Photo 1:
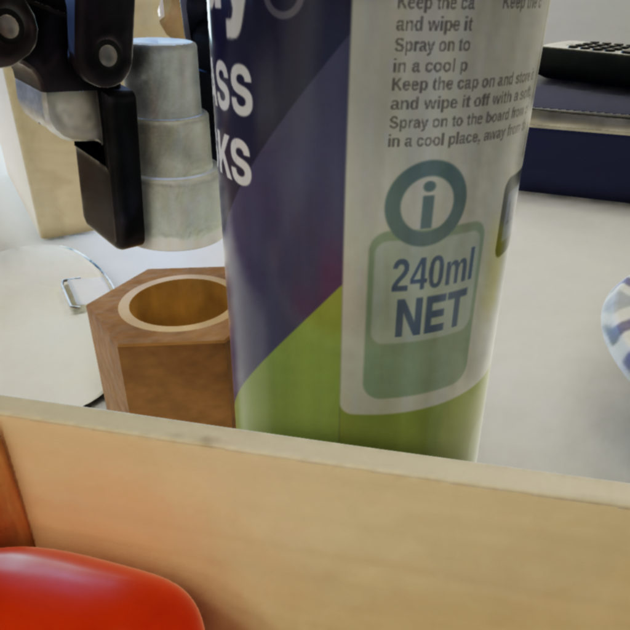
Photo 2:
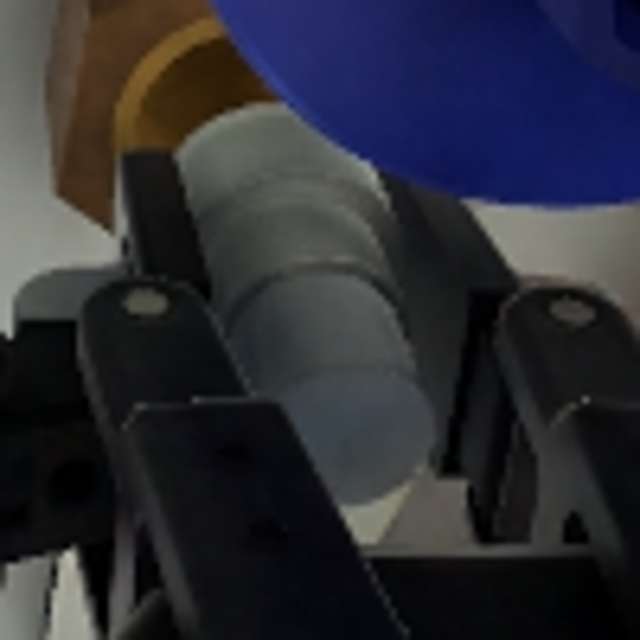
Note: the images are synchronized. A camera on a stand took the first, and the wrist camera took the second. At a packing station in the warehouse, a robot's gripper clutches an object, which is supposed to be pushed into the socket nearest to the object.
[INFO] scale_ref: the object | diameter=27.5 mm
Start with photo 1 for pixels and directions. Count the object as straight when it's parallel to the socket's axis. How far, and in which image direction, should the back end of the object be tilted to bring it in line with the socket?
2° to the left
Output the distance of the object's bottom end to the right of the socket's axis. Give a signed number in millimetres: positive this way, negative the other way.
0.4
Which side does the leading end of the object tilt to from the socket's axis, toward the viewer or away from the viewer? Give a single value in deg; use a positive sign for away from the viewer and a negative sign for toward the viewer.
1
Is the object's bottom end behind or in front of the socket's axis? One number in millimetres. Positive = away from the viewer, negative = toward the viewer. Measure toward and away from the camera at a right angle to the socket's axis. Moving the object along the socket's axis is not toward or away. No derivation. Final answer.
-0.3
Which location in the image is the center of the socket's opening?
[182, 300]
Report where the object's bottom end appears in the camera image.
[175, 231]
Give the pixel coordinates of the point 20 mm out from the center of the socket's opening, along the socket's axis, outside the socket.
[174, 234]
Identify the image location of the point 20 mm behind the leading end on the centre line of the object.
[170, 157]
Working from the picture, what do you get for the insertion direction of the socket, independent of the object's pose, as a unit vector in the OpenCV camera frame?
[0.00, 0.88, 0.48]
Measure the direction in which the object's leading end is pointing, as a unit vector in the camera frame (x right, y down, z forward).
[-0.04, 0.87, 0.49]
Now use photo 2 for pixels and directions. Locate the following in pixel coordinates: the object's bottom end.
[265, 205]
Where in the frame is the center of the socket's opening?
[240, 132]
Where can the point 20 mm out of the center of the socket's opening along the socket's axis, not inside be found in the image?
[265, 205]
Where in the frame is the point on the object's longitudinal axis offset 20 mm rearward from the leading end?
[292, 288]
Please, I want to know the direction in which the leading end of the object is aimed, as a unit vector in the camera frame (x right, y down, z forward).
[-0.07, -0.45, 0.89]
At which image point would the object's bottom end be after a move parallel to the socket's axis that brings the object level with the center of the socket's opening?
[238, 129]
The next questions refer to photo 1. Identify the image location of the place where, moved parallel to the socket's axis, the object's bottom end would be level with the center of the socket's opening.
[183, 300]
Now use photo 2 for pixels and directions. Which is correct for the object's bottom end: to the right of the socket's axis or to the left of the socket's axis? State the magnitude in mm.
0.1 mm left
